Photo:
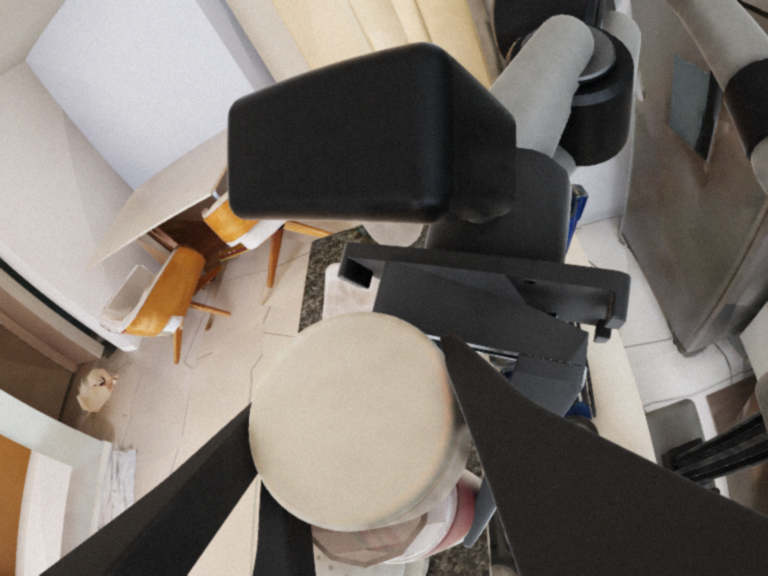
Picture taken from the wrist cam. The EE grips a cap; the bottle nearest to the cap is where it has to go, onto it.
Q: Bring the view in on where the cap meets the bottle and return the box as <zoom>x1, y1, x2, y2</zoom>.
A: <zoom>310, 196, 690, 576</zoom>
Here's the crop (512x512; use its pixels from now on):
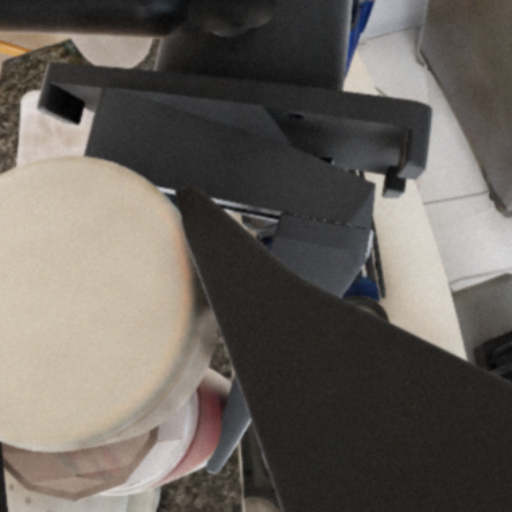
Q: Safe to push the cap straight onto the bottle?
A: No. Tilt the cap's back end 5° away from the camera, pivoting on its leading end. Shift the cap 14.9 mm down in the image and 2.5 mm away from the camera. Then push it straight on.
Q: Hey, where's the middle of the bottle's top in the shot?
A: (63, 404)
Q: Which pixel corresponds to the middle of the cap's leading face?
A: (95, 323)
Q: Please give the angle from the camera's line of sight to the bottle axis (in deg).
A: 26
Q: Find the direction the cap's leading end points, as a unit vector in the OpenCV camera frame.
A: [0.31, 0.53, 0.79]
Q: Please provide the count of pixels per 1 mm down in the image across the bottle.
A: 5.6
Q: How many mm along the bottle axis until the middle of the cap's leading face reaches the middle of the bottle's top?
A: 4.3 mm
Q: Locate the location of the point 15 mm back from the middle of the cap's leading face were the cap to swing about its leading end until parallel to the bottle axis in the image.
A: (54, 299)
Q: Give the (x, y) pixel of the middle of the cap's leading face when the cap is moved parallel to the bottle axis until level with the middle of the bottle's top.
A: (105, 328)
